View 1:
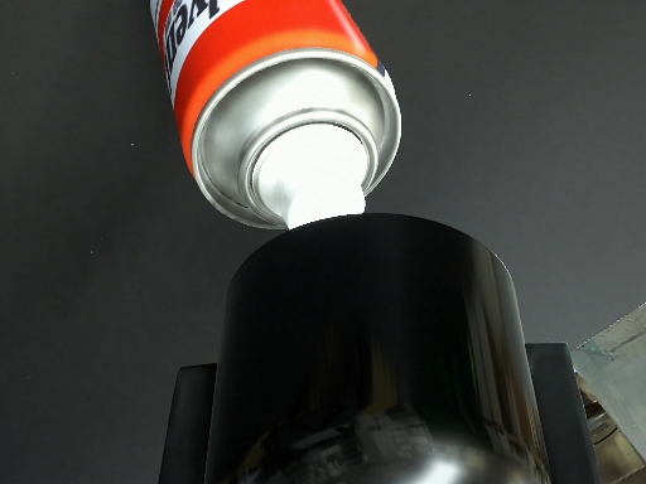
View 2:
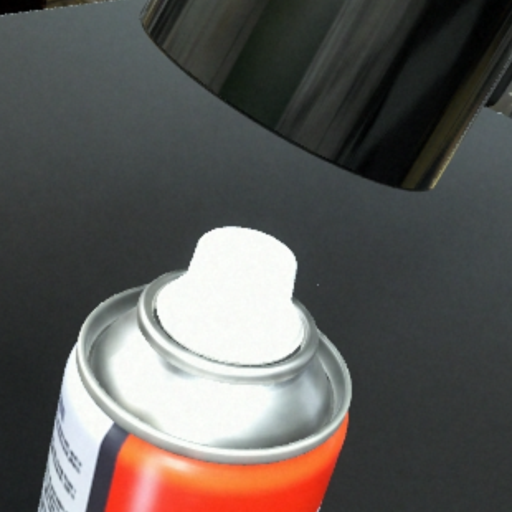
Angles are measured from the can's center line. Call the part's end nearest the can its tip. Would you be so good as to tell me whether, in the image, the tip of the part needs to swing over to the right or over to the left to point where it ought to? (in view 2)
It needs to swing 14° over to the right.
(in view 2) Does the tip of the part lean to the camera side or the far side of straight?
It leans to the camera side, by 8°.
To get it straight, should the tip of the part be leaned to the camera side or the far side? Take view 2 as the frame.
Lean it 8° to the far side.
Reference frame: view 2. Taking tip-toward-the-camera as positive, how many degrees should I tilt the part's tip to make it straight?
-8 degrees
